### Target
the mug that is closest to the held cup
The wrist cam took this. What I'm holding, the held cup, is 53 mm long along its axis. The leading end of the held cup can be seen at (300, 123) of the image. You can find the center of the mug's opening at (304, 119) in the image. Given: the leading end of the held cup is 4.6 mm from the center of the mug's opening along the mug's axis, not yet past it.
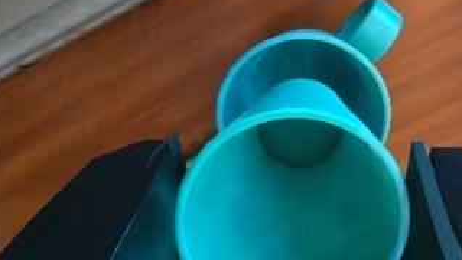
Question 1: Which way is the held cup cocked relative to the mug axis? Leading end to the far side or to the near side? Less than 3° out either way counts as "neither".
Far side
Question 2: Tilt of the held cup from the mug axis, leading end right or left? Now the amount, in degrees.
1° left
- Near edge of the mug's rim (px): (310, 39)
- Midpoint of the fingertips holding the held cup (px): (297, 172)
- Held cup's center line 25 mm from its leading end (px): (298, 156)
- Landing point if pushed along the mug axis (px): (301, 117)
